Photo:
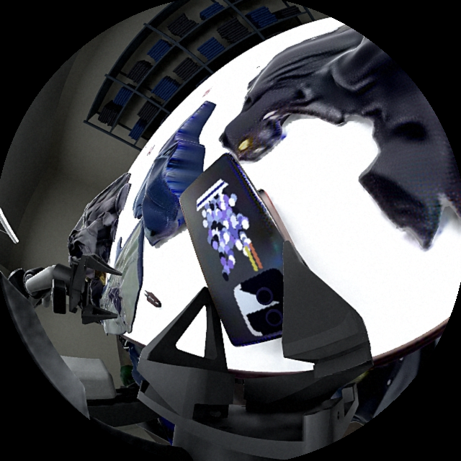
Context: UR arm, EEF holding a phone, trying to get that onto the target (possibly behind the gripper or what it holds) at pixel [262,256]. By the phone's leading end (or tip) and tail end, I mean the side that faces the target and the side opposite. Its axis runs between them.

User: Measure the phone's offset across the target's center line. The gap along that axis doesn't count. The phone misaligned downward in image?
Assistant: No
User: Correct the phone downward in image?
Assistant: Yes
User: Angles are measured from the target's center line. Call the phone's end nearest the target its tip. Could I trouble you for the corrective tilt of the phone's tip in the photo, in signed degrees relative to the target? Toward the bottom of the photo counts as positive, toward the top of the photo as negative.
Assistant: +7°
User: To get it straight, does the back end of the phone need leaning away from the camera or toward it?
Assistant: Away from the camera
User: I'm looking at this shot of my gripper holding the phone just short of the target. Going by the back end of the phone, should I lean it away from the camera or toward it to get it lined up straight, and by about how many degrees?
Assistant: Away from the camera, 8°
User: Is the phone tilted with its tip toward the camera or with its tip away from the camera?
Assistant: It's tilted 8° with its tip away from the camera.
